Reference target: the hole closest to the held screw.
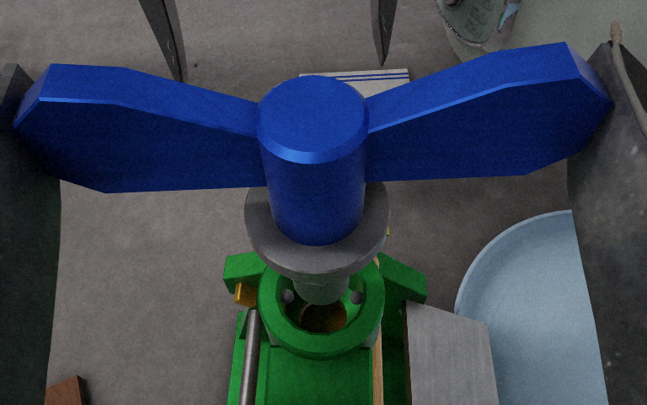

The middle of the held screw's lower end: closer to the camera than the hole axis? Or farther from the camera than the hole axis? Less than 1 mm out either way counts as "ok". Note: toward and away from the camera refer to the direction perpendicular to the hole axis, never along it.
Closer
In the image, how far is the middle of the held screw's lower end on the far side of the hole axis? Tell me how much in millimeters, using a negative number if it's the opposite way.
-2.0
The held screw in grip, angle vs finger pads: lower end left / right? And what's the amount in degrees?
Right, 1 degree
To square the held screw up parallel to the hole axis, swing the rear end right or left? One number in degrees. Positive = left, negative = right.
0
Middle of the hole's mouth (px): (320, 290)
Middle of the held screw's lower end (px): (321, 281)
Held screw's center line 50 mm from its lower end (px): (312, 124)
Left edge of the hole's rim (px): (277, 293)
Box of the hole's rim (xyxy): [278, 252, 363, 332]
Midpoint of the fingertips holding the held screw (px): (310, 75)
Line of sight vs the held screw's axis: 24 degrees
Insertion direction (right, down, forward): [0.02, 0.54, 0.84]
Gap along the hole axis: 9.7 mm
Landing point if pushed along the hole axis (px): (322, 298)
